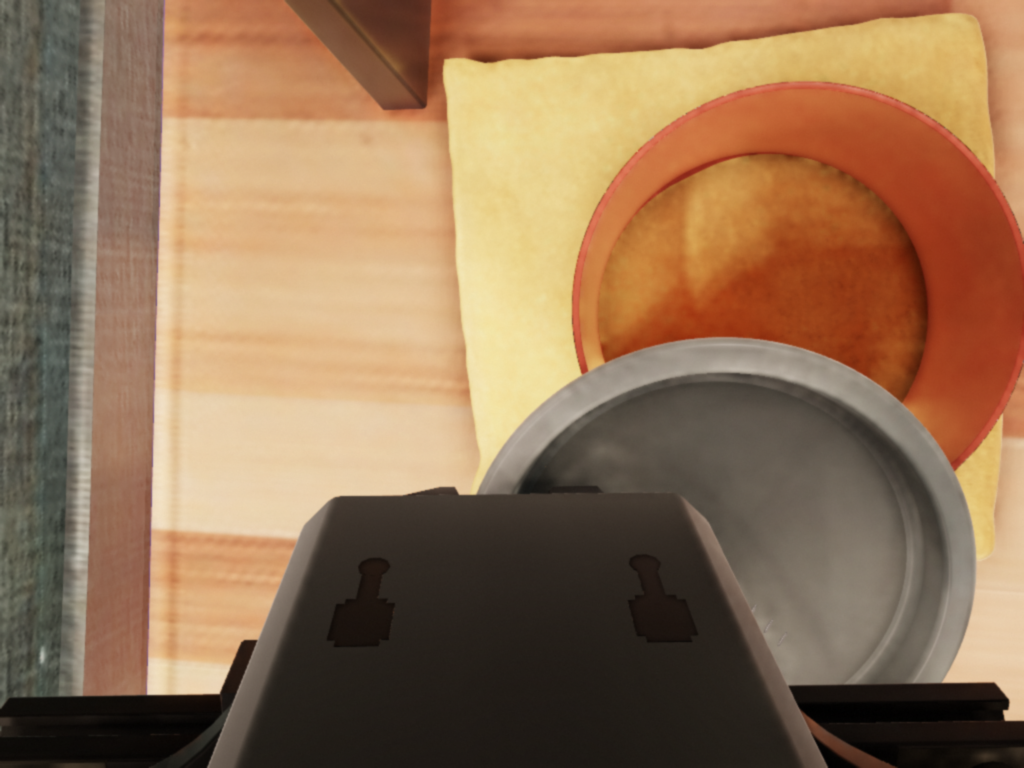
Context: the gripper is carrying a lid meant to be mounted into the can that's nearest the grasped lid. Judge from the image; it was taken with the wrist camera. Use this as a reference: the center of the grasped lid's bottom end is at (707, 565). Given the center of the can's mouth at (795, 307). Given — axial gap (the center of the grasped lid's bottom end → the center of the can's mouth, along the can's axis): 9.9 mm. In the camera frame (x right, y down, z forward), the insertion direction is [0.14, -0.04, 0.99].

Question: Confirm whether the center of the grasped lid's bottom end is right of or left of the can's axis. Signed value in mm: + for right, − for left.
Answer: -12.4
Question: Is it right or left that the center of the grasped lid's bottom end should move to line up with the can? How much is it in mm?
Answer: right, 12.4 mm
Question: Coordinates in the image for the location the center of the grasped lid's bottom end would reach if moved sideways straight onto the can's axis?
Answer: (805, 305)
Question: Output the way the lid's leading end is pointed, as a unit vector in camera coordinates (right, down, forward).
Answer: [0.06, -0.29, 0.96]
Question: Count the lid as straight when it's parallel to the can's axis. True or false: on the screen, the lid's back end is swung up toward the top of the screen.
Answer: False
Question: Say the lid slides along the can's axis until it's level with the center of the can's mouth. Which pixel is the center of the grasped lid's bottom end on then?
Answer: (704, 550)
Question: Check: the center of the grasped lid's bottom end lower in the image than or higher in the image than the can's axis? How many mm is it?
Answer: lower, 35.1 mm
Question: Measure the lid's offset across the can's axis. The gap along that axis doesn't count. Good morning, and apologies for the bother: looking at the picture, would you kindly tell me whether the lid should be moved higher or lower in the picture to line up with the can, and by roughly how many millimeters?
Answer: Higher, by 35.1 mm
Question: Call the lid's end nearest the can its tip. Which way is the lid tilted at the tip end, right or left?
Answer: Left
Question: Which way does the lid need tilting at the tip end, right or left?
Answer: Right
